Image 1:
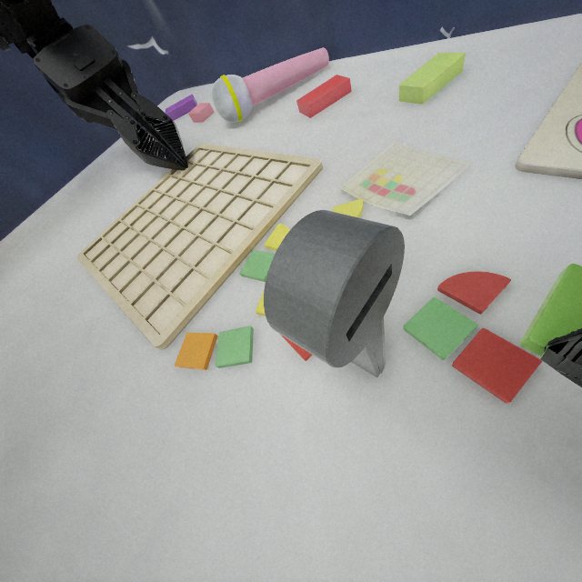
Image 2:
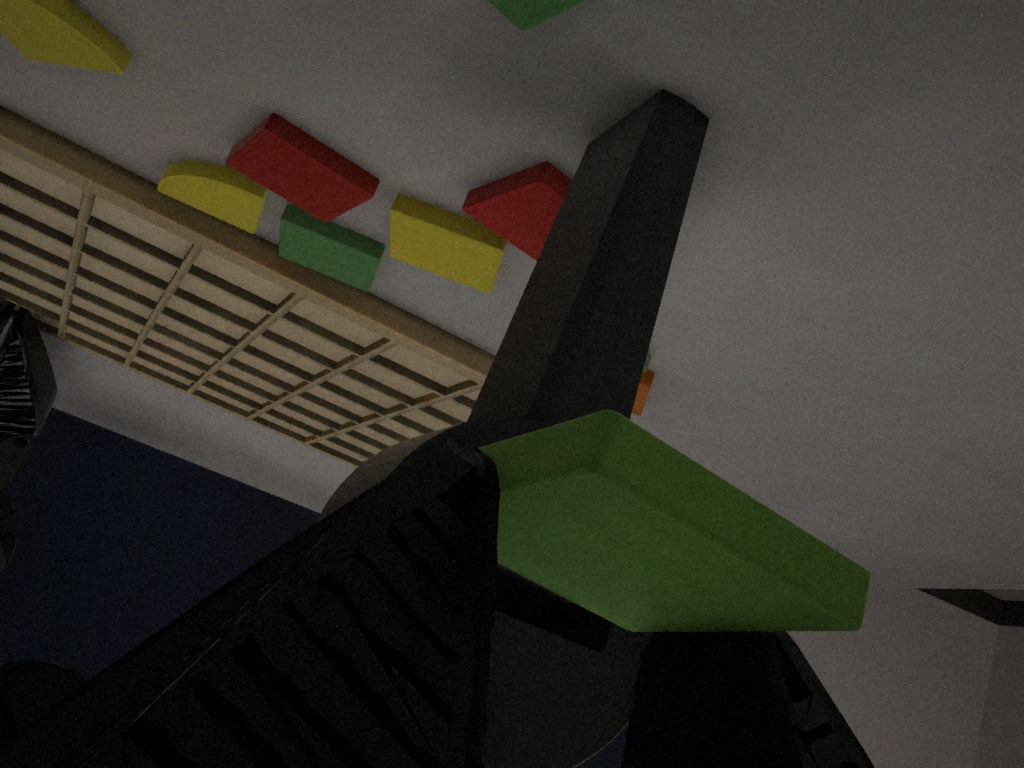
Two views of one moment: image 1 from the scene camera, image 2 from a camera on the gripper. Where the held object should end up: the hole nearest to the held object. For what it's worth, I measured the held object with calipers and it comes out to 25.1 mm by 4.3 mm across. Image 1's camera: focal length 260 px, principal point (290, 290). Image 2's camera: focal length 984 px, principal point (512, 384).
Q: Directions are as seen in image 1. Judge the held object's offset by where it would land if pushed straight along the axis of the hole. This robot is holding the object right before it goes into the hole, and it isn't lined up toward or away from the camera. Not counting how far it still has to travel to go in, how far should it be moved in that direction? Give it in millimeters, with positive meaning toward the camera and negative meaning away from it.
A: +7.9 mm

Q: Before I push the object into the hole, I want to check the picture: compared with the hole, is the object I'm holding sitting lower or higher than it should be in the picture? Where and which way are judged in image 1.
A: higher

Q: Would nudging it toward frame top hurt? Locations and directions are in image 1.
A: Yes

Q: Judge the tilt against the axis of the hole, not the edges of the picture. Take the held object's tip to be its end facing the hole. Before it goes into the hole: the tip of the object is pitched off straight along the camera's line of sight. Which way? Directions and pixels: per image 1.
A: Toward the lens

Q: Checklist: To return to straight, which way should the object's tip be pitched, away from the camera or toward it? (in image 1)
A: The tip should be pitched 2.9° away from the camera.

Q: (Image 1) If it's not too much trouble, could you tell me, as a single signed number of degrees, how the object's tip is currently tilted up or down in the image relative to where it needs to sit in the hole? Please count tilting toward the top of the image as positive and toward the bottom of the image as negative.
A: +8.3°

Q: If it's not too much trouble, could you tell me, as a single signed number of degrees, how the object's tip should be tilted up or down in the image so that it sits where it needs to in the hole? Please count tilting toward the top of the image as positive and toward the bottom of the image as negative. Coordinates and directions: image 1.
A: -8.3°
